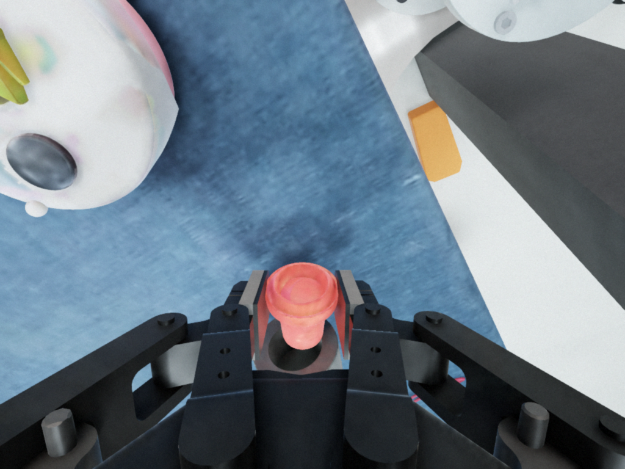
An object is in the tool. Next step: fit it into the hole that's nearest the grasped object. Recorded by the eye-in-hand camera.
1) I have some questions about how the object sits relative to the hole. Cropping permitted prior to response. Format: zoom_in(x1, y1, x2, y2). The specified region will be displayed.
zoom_in(240, 260, 370, 390)
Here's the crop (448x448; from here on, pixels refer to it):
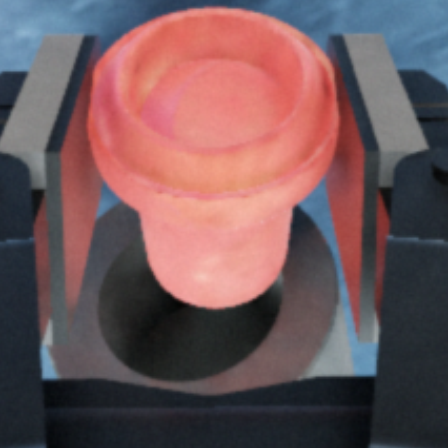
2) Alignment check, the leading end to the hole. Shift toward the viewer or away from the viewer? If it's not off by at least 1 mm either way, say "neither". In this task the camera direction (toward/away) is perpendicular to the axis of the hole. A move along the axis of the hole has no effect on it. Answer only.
toward
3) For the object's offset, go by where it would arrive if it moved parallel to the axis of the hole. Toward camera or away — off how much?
2 mm away from the camera.
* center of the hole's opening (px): x=189, y=293
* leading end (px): x=217, y=253
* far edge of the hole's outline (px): x=169, y=220
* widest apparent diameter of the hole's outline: 190 px
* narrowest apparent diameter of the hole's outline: 160 px
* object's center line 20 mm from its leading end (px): x=214, y=160
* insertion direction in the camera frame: [0.15, 0.76, 0.63]
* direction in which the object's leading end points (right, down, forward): [0.00, 0.78, 0.63]
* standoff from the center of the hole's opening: 0.003 m
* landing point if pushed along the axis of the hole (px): x=220, y=267
